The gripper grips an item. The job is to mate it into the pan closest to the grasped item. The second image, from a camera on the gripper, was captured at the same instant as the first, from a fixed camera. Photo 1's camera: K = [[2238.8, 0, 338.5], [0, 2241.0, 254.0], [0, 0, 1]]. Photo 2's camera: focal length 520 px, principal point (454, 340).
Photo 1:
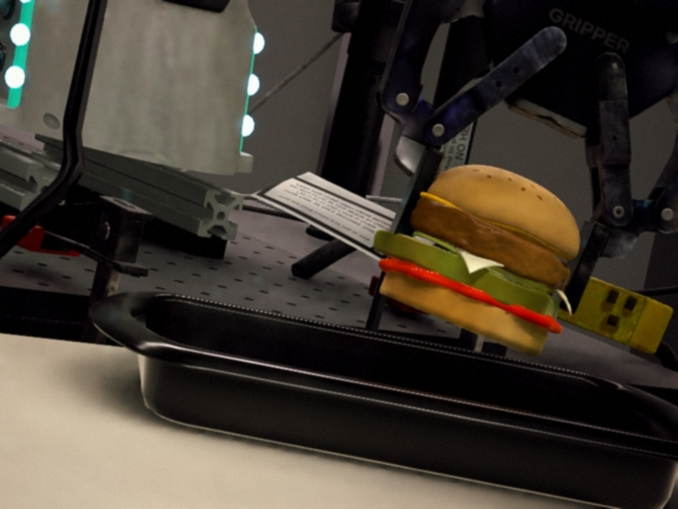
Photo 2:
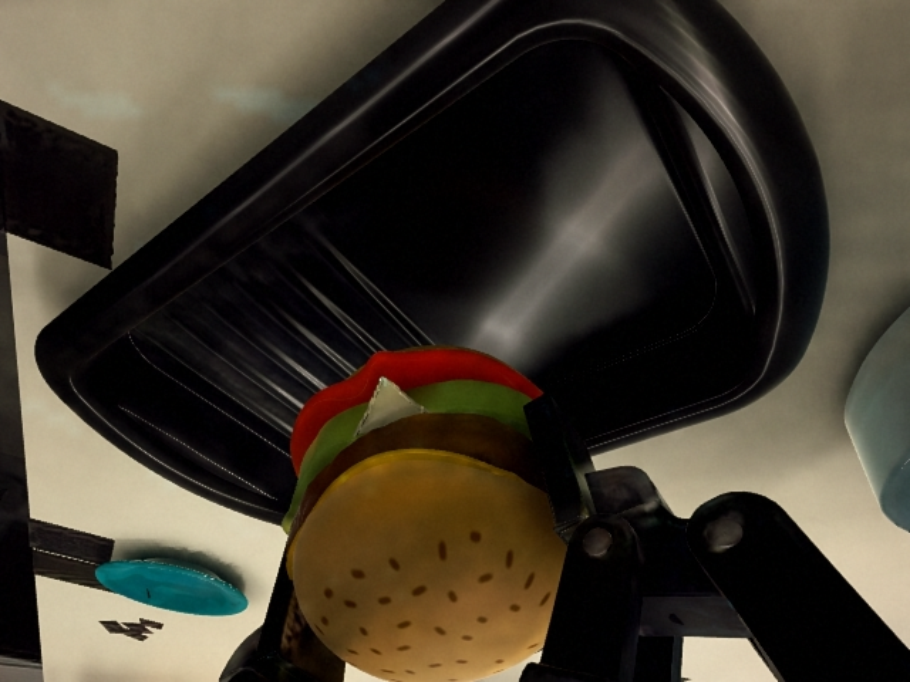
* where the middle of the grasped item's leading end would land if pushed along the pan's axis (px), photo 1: (446, 375)
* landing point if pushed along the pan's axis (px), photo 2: (442, 387)
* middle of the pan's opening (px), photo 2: (390, 382)
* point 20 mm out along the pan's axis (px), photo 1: (419, 316)
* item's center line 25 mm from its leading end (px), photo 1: (481, 267)
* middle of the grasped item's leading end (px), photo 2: (437, 437)
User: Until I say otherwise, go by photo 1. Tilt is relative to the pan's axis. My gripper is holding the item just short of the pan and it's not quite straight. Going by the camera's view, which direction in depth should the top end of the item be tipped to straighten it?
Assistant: Toward the camera
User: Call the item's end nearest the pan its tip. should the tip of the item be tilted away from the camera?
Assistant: yes
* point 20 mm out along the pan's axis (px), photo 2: (380, 430)
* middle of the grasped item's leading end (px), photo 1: (457, 325)
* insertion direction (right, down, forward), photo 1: [-0.21, 0.97, 0.10]
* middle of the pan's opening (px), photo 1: (409, 364)
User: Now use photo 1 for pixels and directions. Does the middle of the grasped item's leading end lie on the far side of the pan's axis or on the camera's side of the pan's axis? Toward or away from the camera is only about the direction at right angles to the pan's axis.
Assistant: camera's side
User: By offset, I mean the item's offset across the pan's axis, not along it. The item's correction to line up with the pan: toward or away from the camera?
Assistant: Away
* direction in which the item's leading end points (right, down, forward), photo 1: [-0.39, 0.92, -0.01]
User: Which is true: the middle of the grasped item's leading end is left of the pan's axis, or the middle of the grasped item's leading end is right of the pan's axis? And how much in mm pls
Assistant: 15.4 mm right
